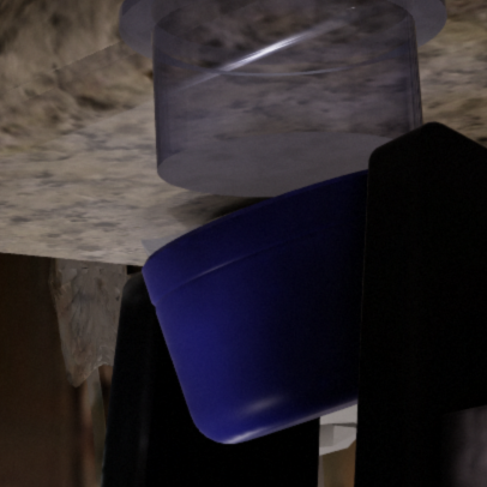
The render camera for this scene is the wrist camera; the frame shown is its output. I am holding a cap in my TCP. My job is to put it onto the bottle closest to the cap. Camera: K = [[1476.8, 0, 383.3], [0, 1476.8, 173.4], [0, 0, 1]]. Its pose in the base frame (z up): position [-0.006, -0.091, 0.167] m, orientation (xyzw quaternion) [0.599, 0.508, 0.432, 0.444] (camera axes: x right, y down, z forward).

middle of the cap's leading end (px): [296, 215]
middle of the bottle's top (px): [292, 167]
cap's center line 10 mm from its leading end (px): [330, 315]
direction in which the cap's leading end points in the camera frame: [-0.33, -0.93, 0.16]
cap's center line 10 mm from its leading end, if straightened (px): [302, 320]
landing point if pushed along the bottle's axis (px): [294, 166]
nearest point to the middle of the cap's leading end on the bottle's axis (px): [294, 217]
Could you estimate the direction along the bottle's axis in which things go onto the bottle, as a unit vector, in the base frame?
[0.00, 0.00, -1.00]
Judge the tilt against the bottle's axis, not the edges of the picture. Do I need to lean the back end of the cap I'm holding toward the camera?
Yes.
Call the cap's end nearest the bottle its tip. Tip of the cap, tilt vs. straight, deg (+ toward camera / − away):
3°
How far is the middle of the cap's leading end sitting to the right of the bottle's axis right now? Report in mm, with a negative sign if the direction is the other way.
0.2
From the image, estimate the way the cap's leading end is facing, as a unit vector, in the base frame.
[-0.09, -0.25, -0.96]
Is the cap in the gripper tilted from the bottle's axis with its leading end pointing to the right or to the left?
left
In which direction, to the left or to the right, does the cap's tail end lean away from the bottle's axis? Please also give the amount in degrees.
15° right
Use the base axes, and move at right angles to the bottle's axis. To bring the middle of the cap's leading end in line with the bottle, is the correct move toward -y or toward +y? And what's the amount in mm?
0.3 mm -y
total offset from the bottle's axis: 0.5 mm
